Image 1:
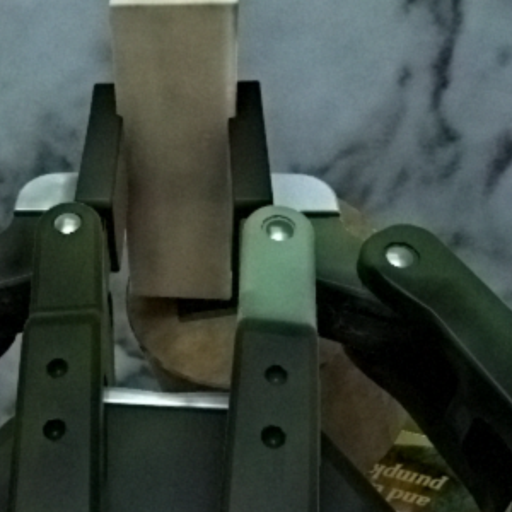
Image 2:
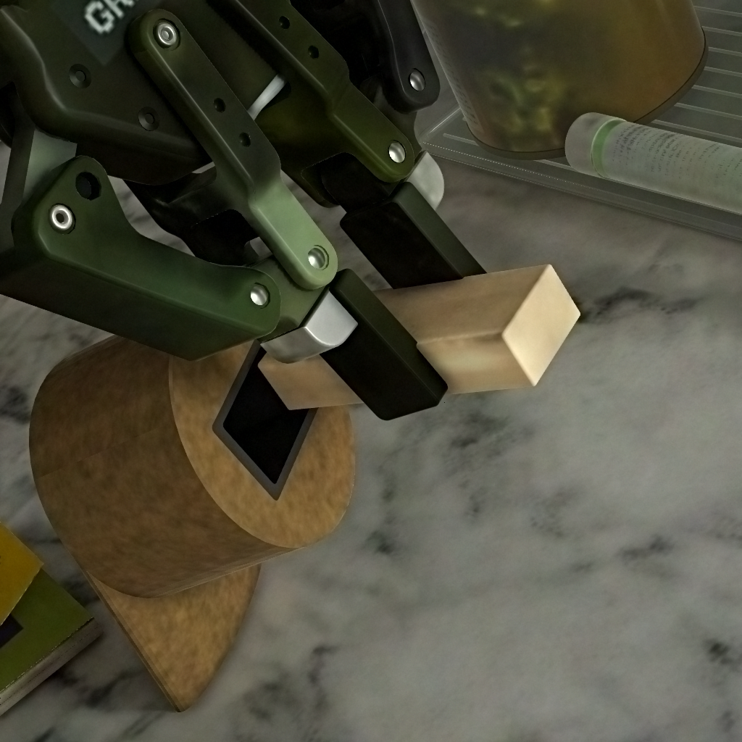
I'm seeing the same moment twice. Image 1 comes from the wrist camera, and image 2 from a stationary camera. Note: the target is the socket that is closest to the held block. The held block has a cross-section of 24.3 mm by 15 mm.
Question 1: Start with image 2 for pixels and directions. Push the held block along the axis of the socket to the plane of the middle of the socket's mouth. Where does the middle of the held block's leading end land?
(279, 362)

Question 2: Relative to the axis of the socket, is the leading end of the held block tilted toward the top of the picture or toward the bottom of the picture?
Up

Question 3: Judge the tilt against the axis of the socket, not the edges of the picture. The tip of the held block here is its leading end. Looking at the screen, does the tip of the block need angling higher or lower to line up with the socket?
Lower

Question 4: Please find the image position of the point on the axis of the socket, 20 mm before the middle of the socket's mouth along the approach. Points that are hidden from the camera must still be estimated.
(330, 388)

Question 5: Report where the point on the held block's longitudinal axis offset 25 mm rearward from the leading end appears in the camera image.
(371, 345)

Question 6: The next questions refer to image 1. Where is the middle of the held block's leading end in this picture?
(181, 277)

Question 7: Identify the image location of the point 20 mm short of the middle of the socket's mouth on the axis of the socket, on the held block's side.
(230, 216)

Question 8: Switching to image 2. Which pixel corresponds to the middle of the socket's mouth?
(268, 414)

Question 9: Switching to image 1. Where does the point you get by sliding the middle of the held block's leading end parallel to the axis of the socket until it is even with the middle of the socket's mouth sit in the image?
(187, 292)

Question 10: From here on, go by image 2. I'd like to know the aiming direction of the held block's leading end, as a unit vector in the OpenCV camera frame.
[-0.72, 0.08, 0.69]

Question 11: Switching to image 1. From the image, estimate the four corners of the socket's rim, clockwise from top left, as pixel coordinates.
(191, 252), (304, 233), (314, 295), (191, 313)

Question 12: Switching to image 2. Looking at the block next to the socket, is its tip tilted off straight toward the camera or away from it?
Its tip is tilted off away from the camera.

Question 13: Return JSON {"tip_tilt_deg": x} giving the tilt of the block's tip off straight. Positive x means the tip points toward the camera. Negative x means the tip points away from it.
{"tip_tilt_deg": -10}

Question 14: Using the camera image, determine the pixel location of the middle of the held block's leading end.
(296, 355)

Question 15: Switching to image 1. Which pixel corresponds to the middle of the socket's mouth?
(249, 272)

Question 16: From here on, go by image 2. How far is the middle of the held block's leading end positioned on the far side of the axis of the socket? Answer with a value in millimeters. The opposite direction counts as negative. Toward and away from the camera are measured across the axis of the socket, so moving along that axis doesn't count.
12.3

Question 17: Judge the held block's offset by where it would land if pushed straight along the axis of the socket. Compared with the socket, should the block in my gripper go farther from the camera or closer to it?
It should go closer to the camera.

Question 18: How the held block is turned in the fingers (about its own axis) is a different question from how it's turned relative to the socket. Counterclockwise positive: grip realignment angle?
+2°

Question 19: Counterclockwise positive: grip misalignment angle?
-2°

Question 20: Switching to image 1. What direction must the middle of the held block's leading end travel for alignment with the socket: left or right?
Right
